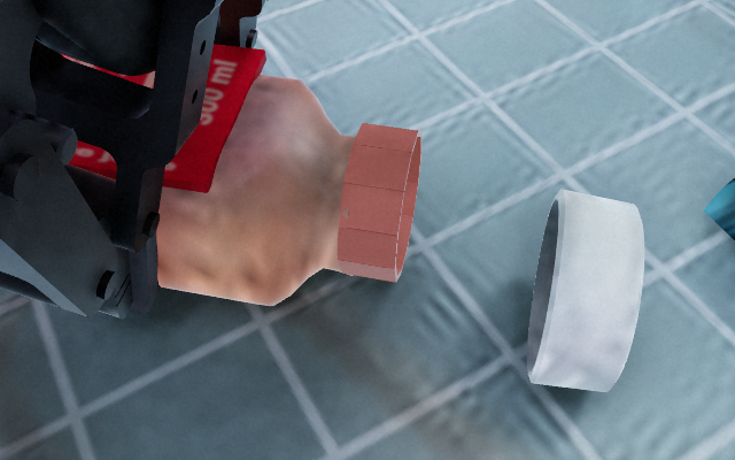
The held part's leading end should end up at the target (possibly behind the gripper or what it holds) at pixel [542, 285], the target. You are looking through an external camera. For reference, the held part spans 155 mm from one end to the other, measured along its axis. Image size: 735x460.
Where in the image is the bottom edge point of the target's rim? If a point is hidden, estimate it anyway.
(529, 371)
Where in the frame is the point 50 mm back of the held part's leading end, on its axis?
(209, 175)
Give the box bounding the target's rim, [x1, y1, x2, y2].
[527, 199, 559, 372]
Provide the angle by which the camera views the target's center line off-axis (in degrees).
84°
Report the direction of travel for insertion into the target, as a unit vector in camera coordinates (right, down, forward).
[0.98, 0.15, -0.16]
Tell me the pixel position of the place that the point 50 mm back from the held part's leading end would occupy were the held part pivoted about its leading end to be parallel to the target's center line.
(210, 176)
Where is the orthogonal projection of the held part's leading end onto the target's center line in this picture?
(397, 261)
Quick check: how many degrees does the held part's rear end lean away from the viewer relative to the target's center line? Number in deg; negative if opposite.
-1
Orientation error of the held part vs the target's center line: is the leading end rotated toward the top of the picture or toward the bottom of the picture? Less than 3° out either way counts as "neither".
neither
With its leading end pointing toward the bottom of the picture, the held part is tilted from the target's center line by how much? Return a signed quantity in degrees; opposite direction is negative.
0
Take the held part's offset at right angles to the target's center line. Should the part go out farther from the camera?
No
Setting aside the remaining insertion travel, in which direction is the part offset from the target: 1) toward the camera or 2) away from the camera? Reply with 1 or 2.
2
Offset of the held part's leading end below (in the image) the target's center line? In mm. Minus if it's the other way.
-13
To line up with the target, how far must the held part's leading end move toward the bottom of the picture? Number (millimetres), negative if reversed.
13
